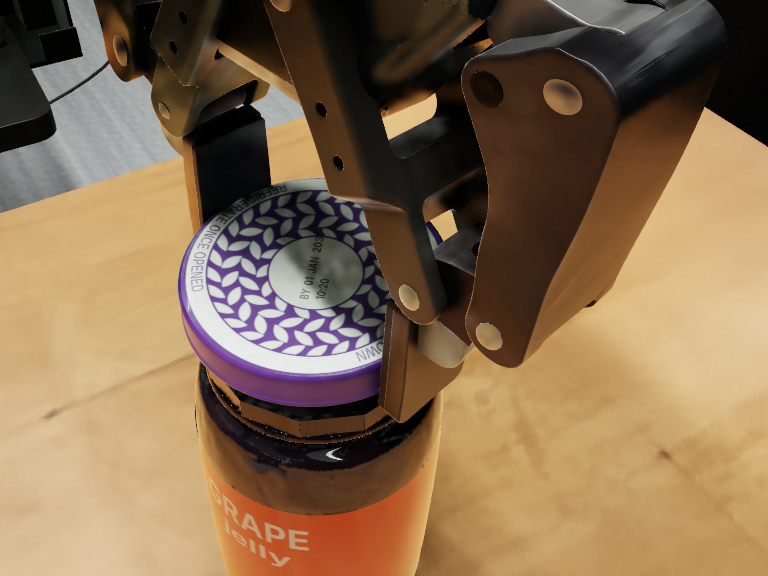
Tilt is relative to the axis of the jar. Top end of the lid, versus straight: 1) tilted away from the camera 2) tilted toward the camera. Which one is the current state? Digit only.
2
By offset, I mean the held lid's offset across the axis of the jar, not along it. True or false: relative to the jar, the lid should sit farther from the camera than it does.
True
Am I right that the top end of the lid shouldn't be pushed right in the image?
No
